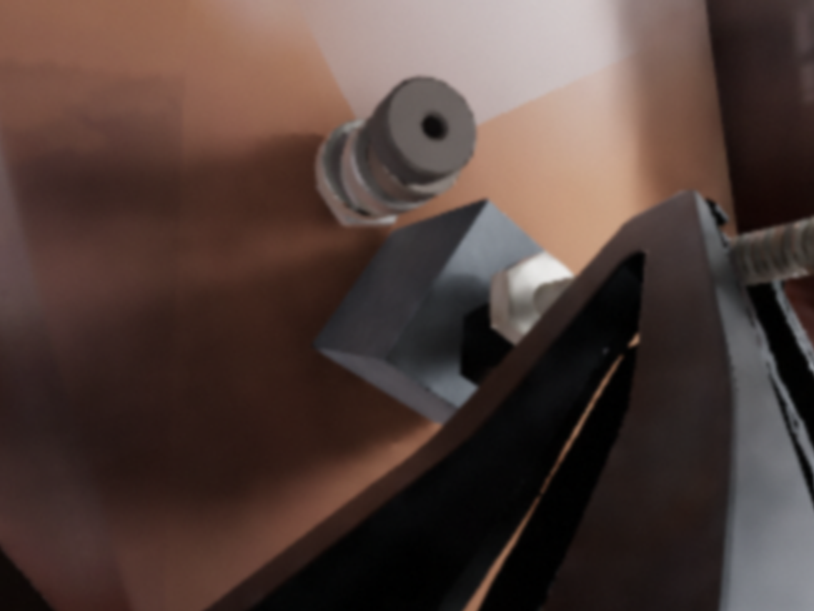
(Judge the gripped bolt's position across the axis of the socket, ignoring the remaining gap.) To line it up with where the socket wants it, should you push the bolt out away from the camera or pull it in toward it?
Push out

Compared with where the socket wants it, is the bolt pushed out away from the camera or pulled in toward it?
Pulled in

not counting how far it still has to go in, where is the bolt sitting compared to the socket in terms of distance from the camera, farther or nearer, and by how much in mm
nearer, 1.1 mm

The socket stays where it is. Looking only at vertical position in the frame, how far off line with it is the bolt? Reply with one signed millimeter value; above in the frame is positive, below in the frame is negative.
+7.6 mm

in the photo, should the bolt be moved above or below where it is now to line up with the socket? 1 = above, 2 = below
2

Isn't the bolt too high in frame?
Yes

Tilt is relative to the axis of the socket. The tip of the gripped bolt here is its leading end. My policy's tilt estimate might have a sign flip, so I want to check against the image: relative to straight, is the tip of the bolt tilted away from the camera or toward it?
The tip is tilted toward the camera.

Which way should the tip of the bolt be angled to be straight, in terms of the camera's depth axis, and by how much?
Away from the camera, 2°

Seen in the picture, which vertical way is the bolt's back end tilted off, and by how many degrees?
Up, 6°
